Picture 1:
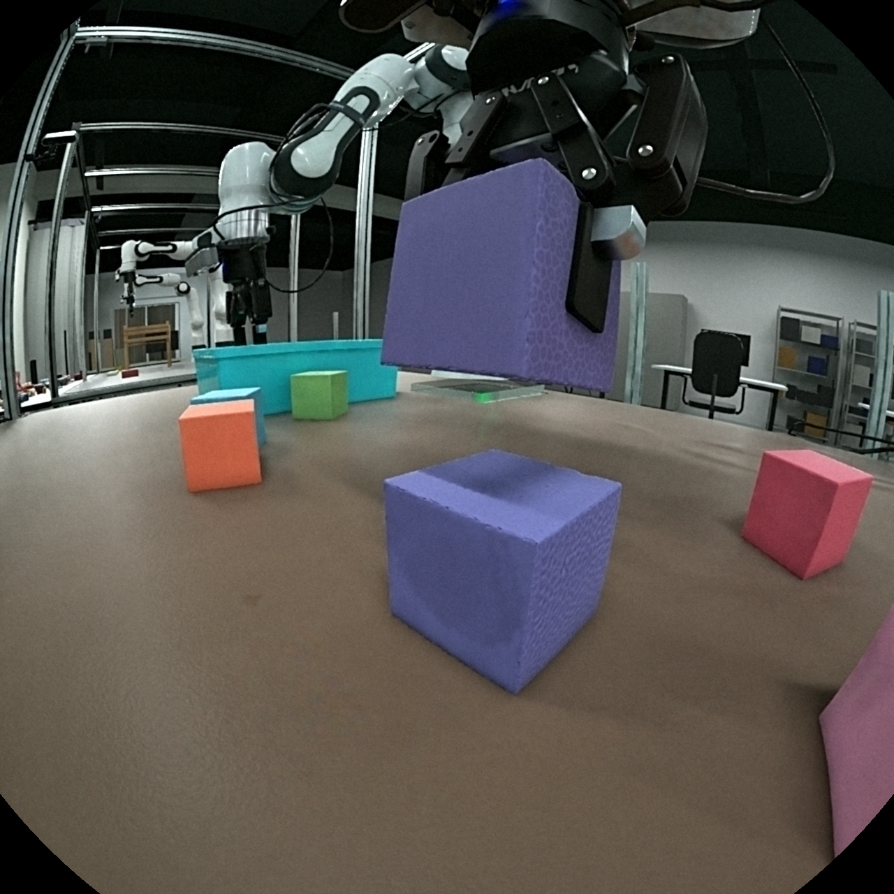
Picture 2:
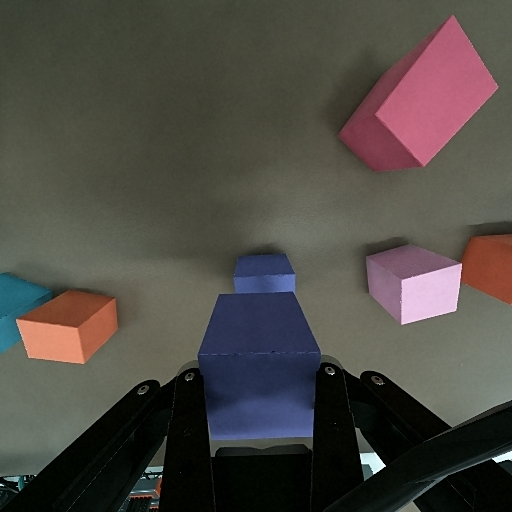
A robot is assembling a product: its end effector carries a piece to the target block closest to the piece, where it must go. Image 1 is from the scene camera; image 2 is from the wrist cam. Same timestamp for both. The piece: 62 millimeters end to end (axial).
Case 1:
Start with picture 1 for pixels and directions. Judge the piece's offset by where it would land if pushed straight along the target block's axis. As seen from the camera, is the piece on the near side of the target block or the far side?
far

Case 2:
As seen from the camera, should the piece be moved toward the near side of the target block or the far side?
near

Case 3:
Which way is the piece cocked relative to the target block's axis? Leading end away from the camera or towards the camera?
Towards

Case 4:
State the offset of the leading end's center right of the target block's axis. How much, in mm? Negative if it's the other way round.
-5.3

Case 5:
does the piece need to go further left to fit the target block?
no

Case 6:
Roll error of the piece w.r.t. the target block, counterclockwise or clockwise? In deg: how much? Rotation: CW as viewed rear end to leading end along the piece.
1° clockwise

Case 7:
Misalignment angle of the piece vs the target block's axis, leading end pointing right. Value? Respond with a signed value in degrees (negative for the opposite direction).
-4
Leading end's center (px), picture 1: (499, 377)
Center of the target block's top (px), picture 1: (508, 481)
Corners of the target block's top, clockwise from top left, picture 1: (380, 478), (493, 446), (624, 481), (535, 545)
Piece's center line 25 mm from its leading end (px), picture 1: (507, 306)
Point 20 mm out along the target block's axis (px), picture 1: (512, 424)
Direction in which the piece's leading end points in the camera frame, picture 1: [-0.11, 0.98, 0.19]
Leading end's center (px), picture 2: (257, 323)
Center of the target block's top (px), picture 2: (265, 301)
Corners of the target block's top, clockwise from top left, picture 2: (233, 278), (296, 273), (294, 322), (239, 326)
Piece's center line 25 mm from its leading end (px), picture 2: (258, 345)
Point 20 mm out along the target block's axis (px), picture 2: (267, 315)
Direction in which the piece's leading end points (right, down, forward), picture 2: [-0.02, -0.26, 0.97]
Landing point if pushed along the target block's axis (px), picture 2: (256, 299)
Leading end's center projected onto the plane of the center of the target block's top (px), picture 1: (494, 471)
